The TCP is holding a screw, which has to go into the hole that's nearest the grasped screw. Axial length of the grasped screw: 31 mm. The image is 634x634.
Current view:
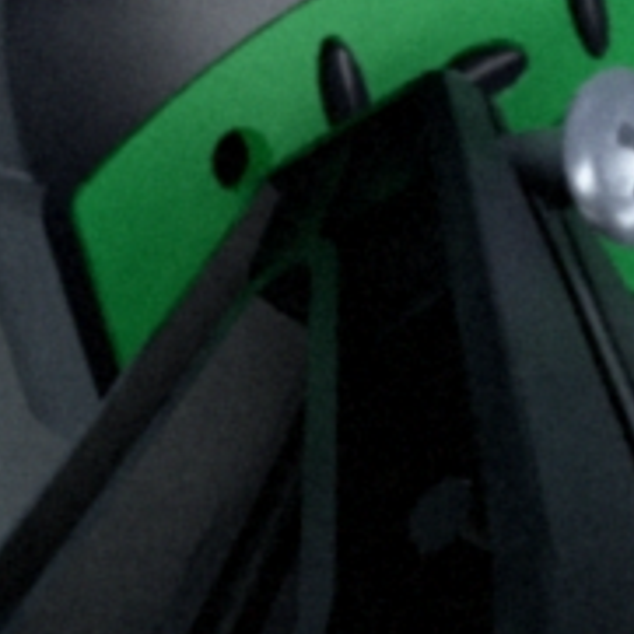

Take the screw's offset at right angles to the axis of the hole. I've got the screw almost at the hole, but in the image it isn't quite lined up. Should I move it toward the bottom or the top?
top
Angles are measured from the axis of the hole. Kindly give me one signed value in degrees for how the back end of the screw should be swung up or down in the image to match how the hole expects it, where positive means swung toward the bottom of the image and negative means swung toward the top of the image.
+9°
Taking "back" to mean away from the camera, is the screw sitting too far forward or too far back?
too far back
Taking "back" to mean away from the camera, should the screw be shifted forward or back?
forward
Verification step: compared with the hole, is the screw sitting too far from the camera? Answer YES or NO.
YES
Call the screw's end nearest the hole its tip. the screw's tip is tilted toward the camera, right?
yes
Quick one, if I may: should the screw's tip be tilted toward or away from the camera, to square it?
Away
